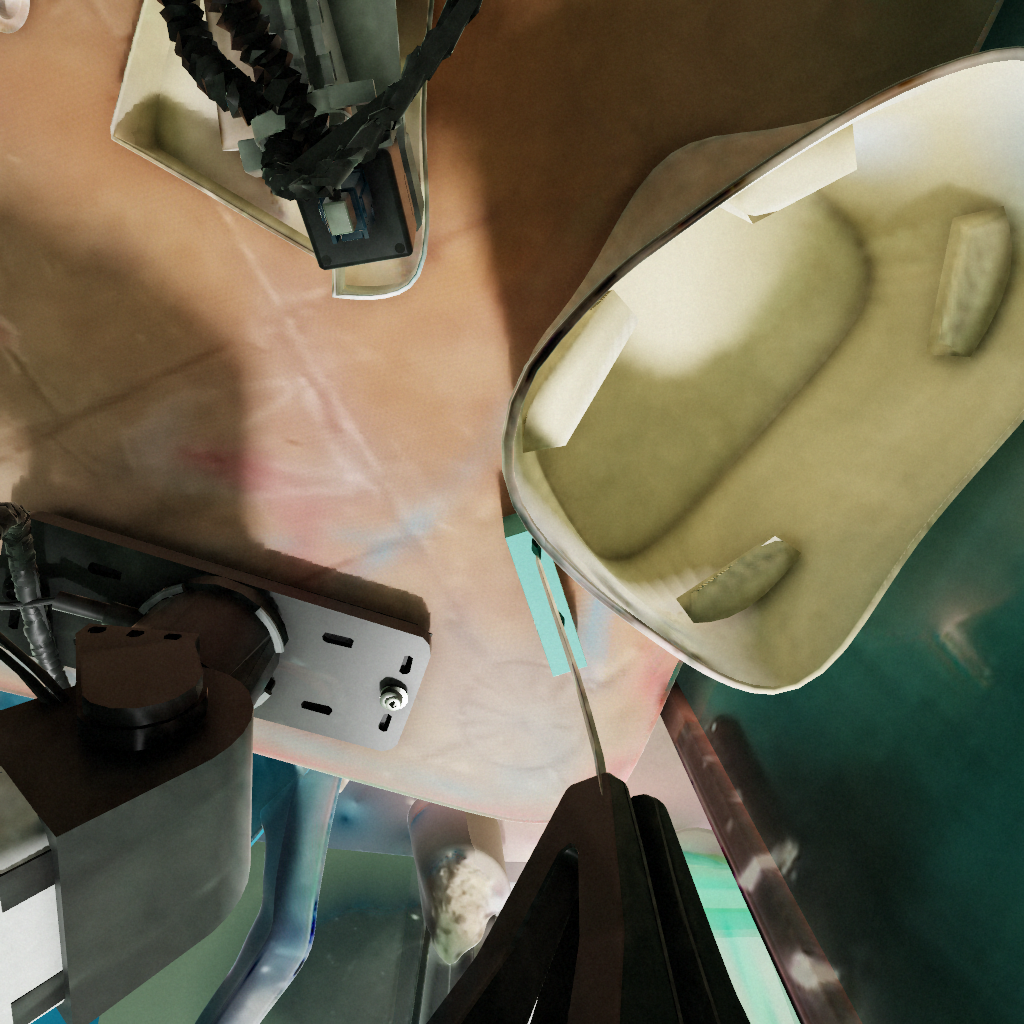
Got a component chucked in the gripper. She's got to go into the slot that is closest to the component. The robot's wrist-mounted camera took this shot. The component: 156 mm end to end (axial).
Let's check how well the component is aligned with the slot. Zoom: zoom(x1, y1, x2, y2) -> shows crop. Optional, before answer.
zoom(470, 510, 600, 640)
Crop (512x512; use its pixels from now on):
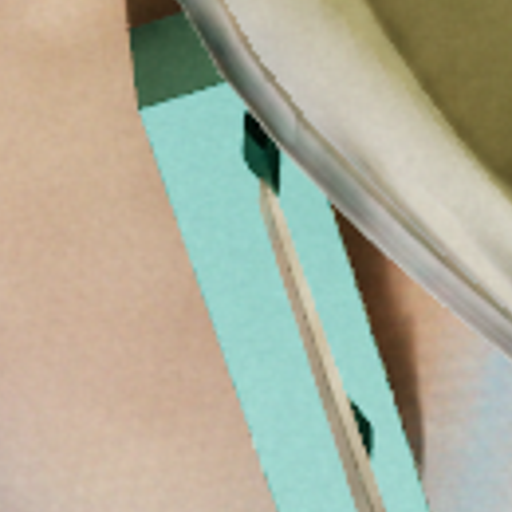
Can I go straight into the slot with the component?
No. Move the component 5 mm away from the viewer. Then push it straight in.
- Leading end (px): [268, 201]
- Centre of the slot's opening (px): [261, 153]
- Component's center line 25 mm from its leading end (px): [294, 291]
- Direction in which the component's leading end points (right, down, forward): [-0.06, -0.26, 0.96]
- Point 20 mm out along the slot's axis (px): [278, 217]
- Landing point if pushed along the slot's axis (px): [246, 115]
